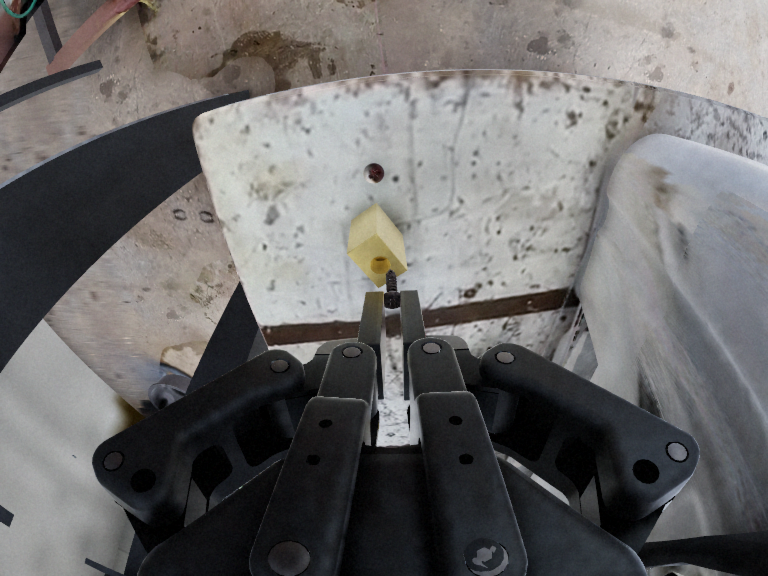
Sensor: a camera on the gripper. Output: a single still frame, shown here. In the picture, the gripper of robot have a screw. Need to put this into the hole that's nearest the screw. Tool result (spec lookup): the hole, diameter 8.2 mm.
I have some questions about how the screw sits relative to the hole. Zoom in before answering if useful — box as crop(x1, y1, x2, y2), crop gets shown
crop(350, 220, 450, 320)
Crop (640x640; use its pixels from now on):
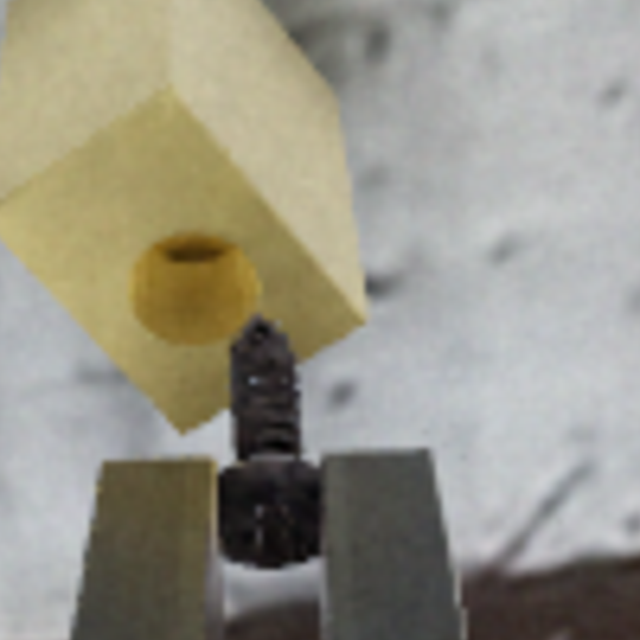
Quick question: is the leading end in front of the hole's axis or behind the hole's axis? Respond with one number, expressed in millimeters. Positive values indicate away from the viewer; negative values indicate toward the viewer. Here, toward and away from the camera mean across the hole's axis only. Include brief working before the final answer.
Leading end at [258, 319], hole at [193, 290]
Gap along the axis ≈ 1.4 mm
Pushed straight in, it lands at [257, 307]
Its miss has a component of 20.0 px away from the viewer
Scale that way ≈ 13.5 px/mm
Offset = 20.0 / 13.5 = 1.5 mm
Final answer: 1.5
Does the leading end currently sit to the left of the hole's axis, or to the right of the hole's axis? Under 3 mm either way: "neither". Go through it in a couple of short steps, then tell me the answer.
Leading end at [258, 319], hole at [193, 290]
Gap along the axis ≈ 1.4 mm
Pushed straight in, it lands at [257, 307]
Its miss has a component of 63.4 px to the right
Scale that way ≈ 15.91 px/mm
Offset = 63.4 / 15.91 = 4.0 mm
Final answer: right
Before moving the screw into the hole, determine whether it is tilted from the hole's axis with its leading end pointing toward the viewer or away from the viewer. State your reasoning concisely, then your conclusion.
If it were straight, the screw would be seen about 32° from end-on
It's seen about 50° from end-on
Its tail end leans 50 - 32 = 18° away from the viewer, so its leading end points toward the viewer
Final answer: toward
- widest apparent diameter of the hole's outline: 131 px
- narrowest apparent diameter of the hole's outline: 111 px
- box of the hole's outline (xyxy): [127, 233, 258, 345]
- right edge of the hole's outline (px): [260, 287]
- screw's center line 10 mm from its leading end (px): [265, 447]
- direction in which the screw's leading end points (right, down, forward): [-0.03, -0.80, 0.60]
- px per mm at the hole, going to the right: 16.0
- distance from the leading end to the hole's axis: 4.2 mm
